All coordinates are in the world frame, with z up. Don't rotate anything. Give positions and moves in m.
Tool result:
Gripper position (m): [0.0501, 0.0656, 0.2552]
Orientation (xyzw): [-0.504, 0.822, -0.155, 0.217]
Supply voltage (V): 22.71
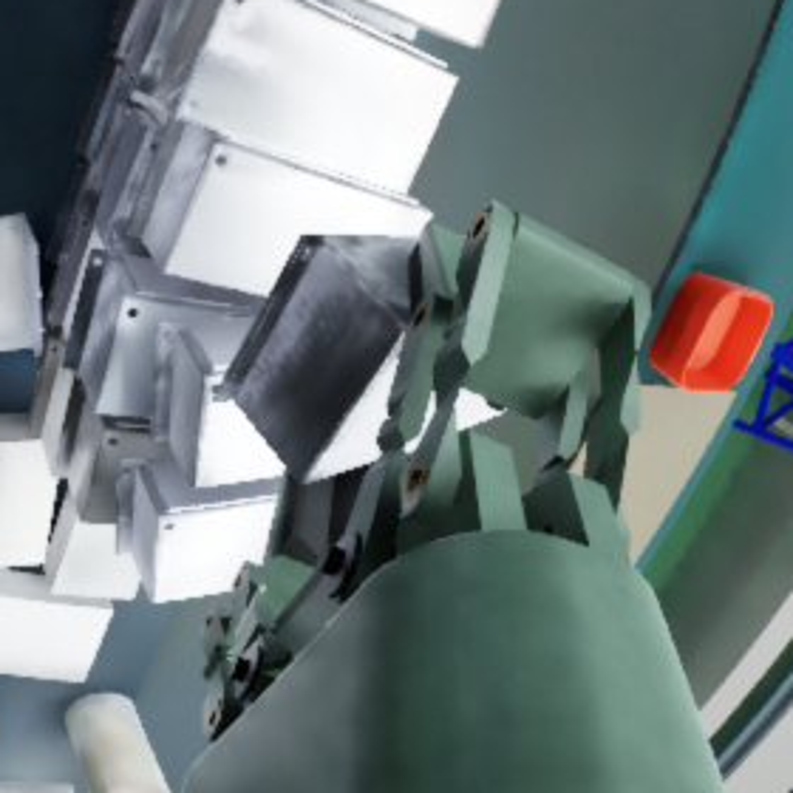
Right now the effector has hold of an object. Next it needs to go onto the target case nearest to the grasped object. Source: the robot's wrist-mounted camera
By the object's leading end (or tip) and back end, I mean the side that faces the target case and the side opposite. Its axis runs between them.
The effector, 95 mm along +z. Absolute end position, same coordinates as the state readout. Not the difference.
[0.0501, 0.0656, 0.3502]
